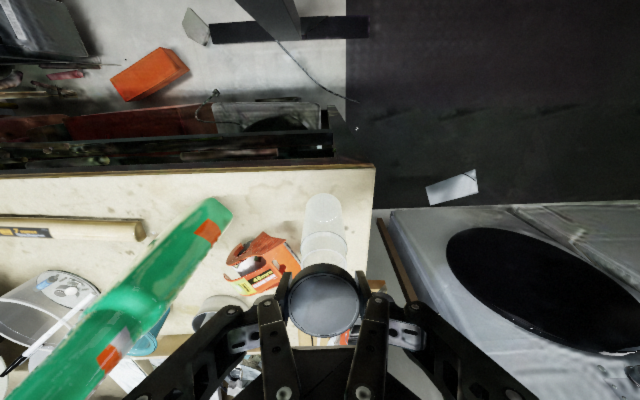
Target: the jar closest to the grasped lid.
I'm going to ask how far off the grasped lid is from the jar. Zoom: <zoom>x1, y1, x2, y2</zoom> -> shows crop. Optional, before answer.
<zoom>240, 220, 400, 380</zoom>
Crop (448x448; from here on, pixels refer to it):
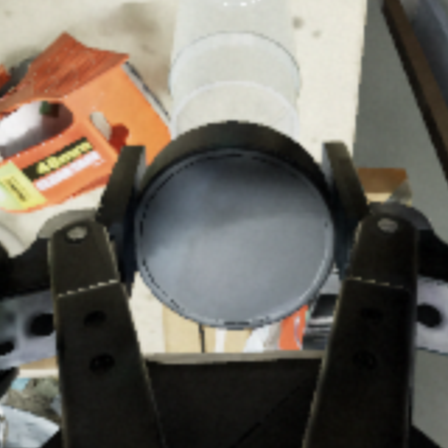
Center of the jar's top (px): (234, 130)
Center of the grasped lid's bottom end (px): (233, 210)
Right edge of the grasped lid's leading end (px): (332, 211)
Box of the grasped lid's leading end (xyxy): [136, 119, 331, 296]
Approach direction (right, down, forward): [0.01, -0.47, 0.88]
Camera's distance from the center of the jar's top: 19.8 cm
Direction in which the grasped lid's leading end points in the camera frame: [0.02, -0.18, 0.98]
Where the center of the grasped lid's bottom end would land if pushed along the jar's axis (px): (233, 118)
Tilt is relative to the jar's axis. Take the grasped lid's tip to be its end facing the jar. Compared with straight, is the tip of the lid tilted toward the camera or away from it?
The tip is tilted 17.5° away from the camera.
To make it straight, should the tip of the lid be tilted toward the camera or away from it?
The tip should be tilted 17.5° toward the camera.
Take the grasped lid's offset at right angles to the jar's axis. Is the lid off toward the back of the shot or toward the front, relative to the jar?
Toward the front
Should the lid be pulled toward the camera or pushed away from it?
pushed
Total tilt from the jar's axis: 17.5 degrees
